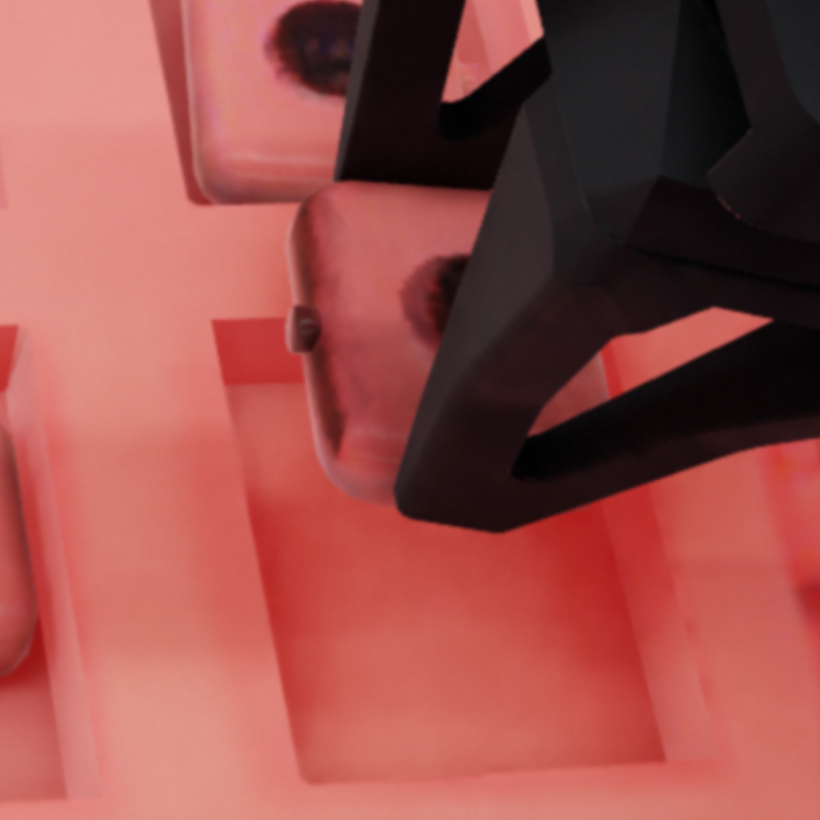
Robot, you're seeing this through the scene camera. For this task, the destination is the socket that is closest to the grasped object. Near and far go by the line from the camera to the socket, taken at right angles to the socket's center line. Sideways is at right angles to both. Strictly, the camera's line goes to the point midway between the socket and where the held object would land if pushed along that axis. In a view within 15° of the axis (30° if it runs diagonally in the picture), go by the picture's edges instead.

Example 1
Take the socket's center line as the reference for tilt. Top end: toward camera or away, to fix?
toward

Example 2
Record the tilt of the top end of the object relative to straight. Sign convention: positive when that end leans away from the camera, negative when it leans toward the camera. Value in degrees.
2°

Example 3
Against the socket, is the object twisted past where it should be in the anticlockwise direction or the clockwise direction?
clockwise

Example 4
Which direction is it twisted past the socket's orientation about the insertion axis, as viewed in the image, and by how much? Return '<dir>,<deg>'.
clockwise,3

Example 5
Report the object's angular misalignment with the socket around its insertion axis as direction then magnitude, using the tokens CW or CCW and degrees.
CW 3

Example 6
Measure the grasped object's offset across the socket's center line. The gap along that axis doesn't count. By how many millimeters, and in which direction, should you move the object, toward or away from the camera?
16.2 mm toward the camera

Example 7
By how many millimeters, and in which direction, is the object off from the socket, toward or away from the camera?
16.2 mm away from the camera

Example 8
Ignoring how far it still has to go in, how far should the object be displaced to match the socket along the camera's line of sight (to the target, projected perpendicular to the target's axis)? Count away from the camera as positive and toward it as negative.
-16.2 mm

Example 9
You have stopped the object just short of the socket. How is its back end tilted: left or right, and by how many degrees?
Right, 4°

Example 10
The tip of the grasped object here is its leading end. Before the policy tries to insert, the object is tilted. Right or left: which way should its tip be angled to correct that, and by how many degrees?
Right, 4 degrees

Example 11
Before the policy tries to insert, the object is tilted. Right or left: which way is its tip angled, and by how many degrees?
Left, 4 degrees

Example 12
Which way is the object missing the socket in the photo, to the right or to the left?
It's missing it to the left.

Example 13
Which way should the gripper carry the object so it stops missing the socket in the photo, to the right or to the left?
It should carry it to the right.

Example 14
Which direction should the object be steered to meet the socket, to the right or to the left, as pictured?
It should be steered to the right.
